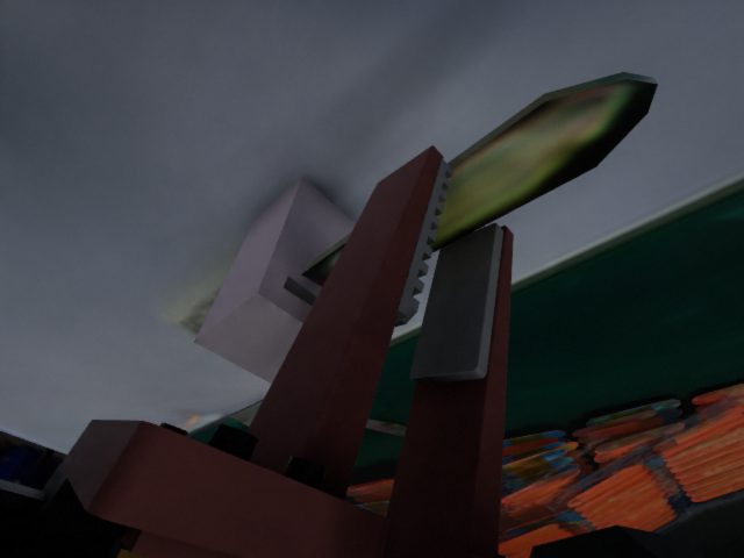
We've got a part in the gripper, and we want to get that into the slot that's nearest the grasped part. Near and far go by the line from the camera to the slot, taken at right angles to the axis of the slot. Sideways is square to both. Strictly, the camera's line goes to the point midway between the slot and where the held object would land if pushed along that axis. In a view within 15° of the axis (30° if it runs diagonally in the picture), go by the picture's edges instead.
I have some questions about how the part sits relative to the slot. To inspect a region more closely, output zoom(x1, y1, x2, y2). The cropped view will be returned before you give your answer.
zoom(200, 140, 440, 380)
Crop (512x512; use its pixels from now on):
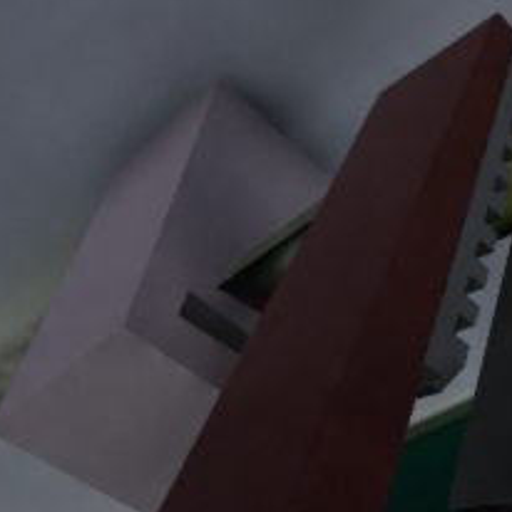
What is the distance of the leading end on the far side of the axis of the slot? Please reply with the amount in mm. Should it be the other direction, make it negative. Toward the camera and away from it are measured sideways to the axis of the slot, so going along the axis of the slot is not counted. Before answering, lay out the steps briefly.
Leading end at (265, 308), slot at (231, 336)
Gap along the axis ≈ 8.6 mm
Pushed straight in, it lands at (230, 333)
Its miss has a component of 1.2 px away from the camera
Scale that way ≈ 3.86 px/mm
Offset = 1.2 / 3.86 = 0.3 mm
So: 0.3
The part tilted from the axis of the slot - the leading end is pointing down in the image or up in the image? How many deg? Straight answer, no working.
up, 2°
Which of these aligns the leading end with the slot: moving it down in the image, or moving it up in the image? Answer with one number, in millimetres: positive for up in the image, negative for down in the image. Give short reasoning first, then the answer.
Leading end at (265, 308), slot at (231, 336)
Gap along the axis ≈ 8.6 mm
Pushed straight in, it lands at (230, 333)
Its miss has a component of 3.5 px up in the image
Scale that way ≈ 6.14 px/mm
Offset = 3.5 / 6.14 = 0.6 mm
So: -0.6
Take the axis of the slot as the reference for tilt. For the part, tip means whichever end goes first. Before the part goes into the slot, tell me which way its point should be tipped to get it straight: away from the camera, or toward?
Toward
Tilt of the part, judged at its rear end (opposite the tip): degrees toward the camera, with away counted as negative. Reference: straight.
10°
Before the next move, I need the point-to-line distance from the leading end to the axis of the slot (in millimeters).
0.7 mm
